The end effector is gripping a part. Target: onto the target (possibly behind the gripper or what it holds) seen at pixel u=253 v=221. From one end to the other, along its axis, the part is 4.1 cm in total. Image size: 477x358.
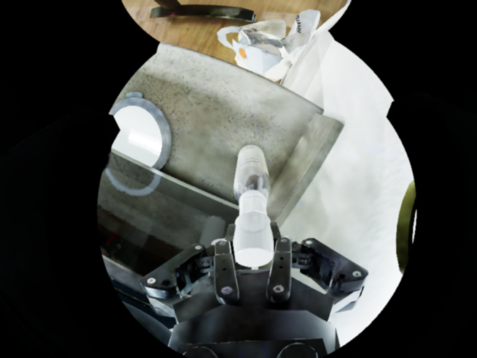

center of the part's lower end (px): (252, 223)
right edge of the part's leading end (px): (270, 223)
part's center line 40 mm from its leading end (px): (253, 257)
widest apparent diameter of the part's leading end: 35 px
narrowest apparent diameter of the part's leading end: 23 px
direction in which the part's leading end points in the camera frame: [0.03, -0.57, 0.82]
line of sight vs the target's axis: 38°
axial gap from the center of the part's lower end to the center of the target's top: 0.66 cm
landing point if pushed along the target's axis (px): (252, 219)
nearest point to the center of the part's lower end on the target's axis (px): (253, 225)
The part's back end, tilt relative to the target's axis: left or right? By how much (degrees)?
0°
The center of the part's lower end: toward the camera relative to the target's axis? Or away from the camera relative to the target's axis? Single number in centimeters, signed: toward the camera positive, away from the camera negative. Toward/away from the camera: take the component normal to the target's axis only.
0.16
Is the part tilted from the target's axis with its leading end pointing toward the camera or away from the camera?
toward
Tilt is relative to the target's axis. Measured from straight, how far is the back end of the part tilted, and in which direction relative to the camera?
10°, away from the camera
